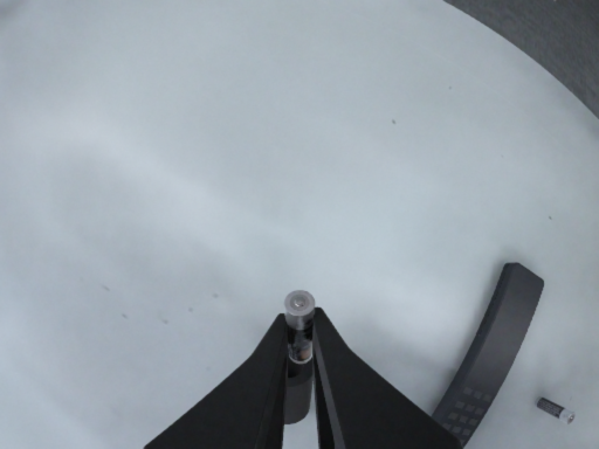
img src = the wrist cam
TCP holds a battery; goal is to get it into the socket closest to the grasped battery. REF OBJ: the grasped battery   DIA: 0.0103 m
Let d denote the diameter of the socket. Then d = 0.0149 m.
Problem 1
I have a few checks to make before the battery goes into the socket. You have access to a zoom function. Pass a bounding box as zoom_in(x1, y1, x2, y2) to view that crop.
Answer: zoom_in(240, 270, 390, 420)
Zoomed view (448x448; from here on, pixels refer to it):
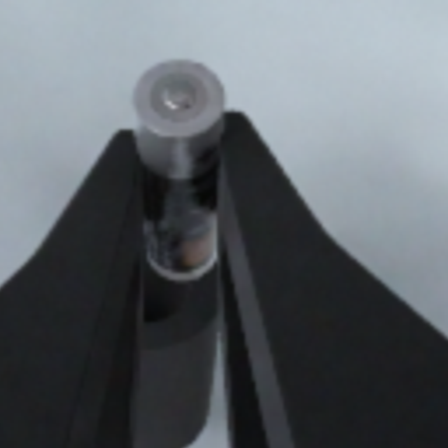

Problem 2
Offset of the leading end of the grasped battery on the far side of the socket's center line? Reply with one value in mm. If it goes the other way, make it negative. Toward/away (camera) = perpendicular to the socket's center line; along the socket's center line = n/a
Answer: +0.3

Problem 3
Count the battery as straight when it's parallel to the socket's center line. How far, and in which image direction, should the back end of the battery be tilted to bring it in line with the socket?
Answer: 2° to the right

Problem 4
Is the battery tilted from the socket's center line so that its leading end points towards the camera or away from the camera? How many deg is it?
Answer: 17° away
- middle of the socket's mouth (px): x=141, y=284
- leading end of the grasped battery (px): x=181, y=251
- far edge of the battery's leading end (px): x=182, y=220
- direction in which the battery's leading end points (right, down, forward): [0.01, 0.73, 0.68]
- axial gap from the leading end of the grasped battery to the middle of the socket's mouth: 8.3 mm
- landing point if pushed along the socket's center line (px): x=179, y=284
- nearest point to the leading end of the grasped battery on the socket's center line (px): x=142, y=251
